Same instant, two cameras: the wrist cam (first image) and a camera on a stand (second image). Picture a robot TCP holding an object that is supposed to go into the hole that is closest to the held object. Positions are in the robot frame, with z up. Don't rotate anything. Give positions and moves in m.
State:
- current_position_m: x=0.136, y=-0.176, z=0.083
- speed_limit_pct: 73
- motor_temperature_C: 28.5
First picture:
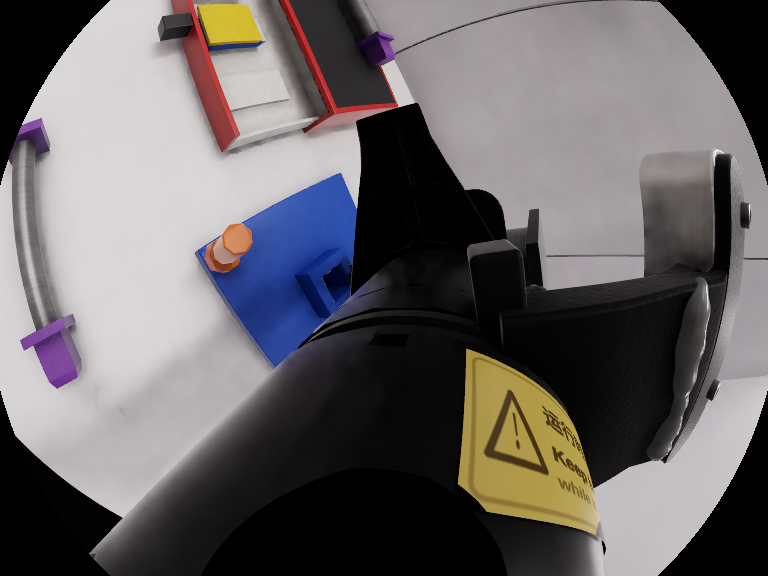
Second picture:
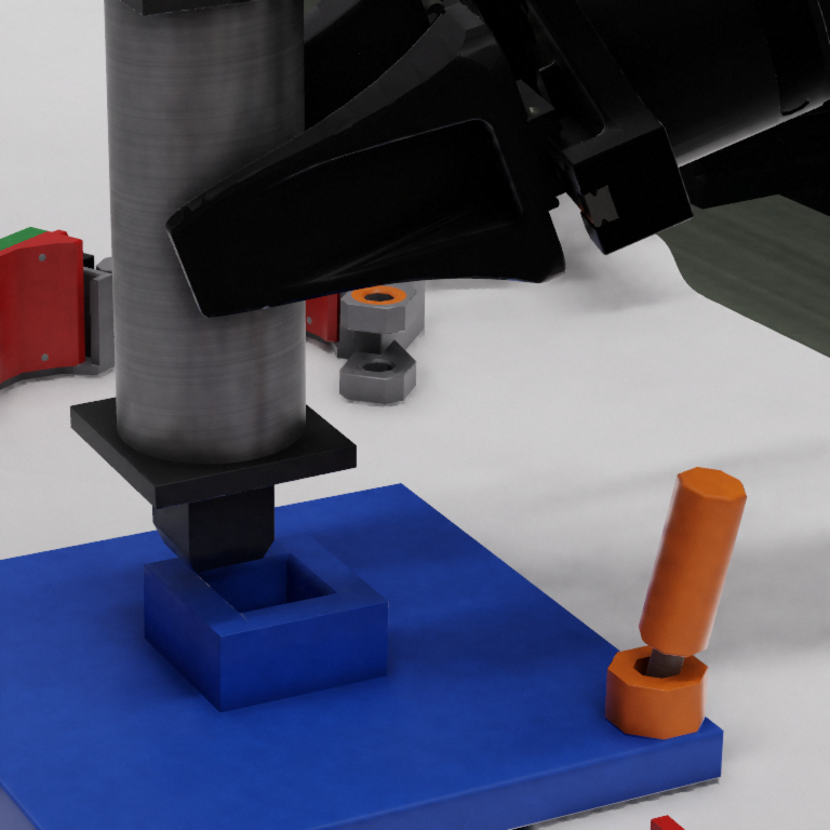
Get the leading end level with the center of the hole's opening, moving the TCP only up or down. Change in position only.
x=0.000, y=0.000, z=-0.008
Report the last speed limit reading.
73%
